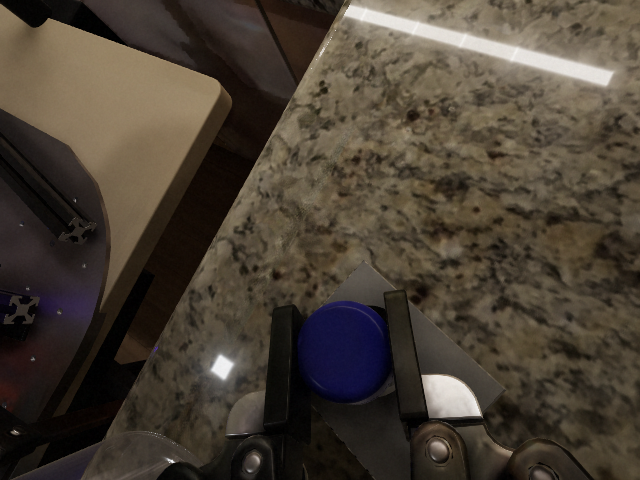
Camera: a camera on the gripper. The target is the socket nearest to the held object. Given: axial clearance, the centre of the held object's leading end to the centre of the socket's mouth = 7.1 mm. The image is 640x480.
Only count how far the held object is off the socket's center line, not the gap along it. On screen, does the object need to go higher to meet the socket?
Yes

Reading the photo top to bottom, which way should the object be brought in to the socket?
Toward the top

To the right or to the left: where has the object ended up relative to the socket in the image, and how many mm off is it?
To the left, 4 mm

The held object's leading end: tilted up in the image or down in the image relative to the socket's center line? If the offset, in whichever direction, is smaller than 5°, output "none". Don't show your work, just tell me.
Down

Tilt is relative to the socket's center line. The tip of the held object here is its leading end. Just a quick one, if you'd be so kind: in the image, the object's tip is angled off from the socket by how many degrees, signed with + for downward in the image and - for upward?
+14°

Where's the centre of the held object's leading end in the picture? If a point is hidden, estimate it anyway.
(352, 357)

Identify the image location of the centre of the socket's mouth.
(367, 350)

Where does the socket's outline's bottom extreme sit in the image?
(368, 397)

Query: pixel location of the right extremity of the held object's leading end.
(396, 359)

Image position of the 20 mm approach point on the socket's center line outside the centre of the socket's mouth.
(360, 356)

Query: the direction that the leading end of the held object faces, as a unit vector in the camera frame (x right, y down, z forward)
[0.24, 0.44, 0.87]

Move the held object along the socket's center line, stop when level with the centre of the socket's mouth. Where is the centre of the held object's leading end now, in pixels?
(355, 355)

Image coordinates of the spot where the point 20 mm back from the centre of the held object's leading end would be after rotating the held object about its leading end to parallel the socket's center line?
(342, 365)
